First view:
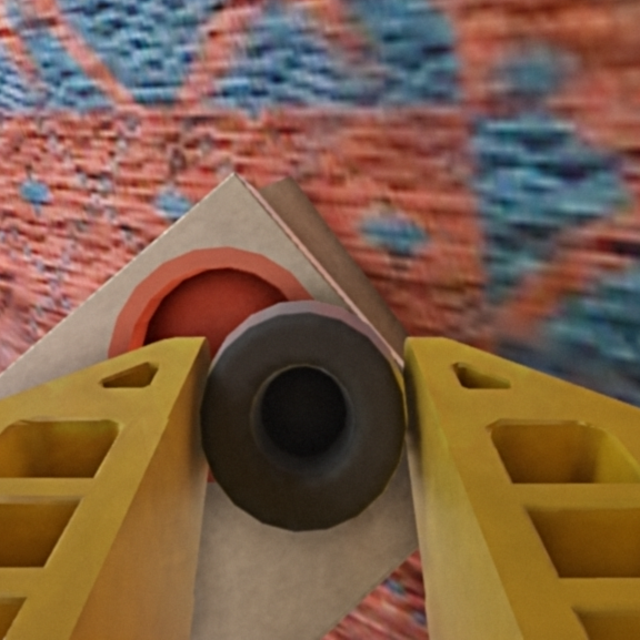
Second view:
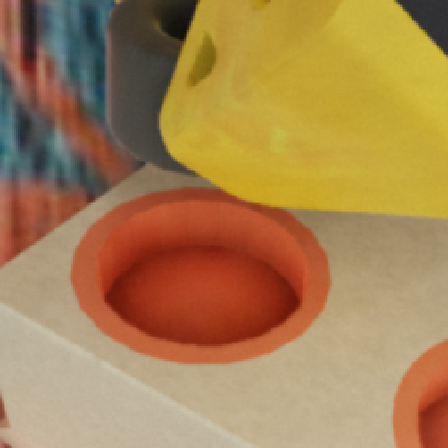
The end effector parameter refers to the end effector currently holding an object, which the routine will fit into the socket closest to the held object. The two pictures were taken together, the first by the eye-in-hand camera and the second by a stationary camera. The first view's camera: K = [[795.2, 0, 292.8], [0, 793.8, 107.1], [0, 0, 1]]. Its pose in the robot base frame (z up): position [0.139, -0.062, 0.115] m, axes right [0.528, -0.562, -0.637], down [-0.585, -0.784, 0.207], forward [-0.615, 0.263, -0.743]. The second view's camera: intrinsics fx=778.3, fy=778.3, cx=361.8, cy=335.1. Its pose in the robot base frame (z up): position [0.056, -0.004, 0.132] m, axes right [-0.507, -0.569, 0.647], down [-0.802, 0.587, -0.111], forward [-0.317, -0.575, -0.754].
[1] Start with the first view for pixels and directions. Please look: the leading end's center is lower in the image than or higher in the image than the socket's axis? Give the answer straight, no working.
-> Lower
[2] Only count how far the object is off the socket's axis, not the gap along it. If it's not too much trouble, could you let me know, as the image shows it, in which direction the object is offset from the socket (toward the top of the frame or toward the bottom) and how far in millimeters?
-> Toward the bottom of the frame, 3.8 mm
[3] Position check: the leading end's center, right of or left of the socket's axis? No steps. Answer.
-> Right
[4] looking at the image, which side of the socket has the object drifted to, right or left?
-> right
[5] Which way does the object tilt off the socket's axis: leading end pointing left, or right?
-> Left
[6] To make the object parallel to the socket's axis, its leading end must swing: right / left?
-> Right
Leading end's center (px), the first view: (304, 403)
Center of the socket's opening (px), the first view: (218, 361)
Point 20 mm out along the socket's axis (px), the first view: (191, 379)
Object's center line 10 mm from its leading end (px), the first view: (302, 415)
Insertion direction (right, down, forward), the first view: [0.07, 0.20, 0.98]
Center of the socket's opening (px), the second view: (205, 266)
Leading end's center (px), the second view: (211, 124)
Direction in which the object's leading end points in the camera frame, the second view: [-0.12, 0.69, 0.72]
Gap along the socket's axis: 12.3 mm
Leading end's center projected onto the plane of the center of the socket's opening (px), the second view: (210, 199)
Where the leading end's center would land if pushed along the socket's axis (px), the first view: (309, 389)
